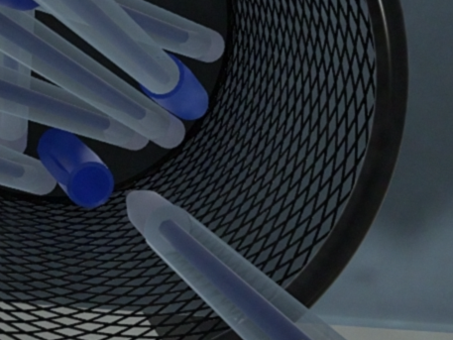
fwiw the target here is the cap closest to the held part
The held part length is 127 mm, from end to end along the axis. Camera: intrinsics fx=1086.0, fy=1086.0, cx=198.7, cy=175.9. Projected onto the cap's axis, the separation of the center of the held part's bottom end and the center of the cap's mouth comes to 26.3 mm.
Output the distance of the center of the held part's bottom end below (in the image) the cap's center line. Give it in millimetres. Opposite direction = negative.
-5.3
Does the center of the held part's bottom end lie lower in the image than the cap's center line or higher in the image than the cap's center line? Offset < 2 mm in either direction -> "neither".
higher
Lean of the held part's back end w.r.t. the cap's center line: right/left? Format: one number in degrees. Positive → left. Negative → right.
-1
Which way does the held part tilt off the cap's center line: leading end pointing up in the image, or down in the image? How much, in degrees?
down, 1 deg
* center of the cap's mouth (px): [90, 185]
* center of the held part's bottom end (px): [126, 191]
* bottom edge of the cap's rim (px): [91, 203]
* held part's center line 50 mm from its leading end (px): [223, 278]
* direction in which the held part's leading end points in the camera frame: [-0.31, -0.21, 0.93]
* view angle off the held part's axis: 20 deg
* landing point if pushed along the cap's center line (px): [95, 158]
